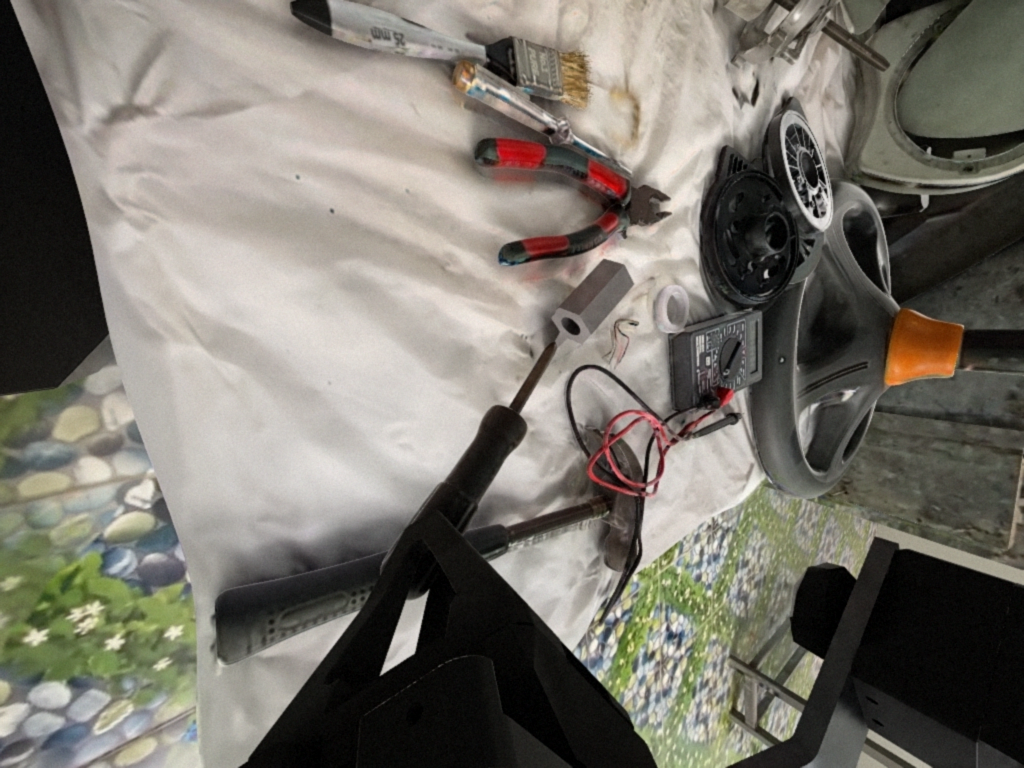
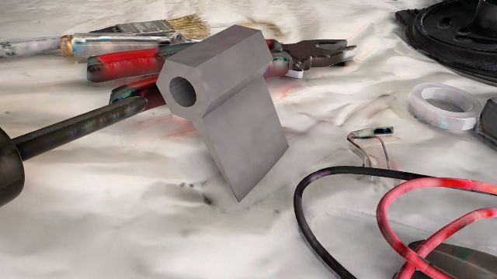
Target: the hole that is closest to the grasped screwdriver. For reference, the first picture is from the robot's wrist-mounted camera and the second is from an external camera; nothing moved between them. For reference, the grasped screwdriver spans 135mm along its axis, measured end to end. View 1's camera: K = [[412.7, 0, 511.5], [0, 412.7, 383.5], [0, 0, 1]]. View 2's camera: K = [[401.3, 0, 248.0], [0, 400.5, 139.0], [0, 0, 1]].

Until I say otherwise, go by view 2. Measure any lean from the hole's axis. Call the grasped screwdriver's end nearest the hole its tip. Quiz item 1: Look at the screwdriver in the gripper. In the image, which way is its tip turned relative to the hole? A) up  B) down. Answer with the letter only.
B
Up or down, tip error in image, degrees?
Down 6°
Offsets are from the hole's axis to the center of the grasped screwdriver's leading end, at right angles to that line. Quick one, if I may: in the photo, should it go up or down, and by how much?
Down, 3.8 mm
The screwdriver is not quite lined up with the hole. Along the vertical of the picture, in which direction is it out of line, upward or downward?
Upward
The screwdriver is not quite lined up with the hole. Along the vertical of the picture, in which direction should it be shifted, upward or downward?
Downward
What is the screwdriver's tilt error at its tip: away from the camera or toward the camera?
The tip is off by 9° away from the camera.
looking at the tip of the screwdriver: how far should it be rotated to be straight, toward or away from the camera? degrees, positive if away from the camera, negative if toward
-9°
